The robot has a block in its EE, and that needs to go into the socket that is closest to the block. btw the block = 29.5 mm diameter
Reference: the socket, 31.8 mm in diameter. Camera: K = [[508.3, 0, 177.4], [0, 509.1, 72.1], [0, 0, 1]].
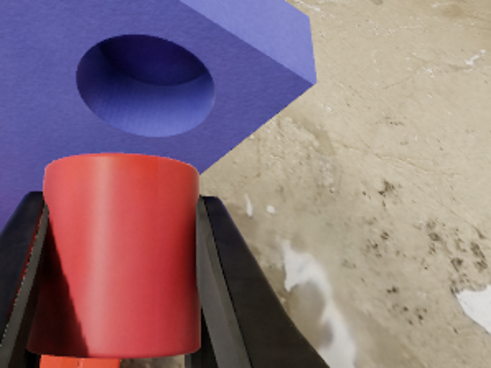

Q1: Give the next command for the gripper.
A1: Tilt the block's rear end 10.7° left and 23.2° to the near side, pivoting on its leading end. Then slide it straight in.
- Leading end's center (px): [123, 170]
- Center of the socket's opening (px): [145, 90]
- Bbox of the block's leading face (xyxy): [45, 151, 199, 185]
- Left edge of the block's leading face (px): [45, 167]
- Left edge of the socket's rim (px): [76, 73]
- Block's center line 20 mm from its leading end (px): [117, 282]
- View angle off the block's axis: 77.8°
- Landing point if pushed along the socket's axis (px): [143, 90]
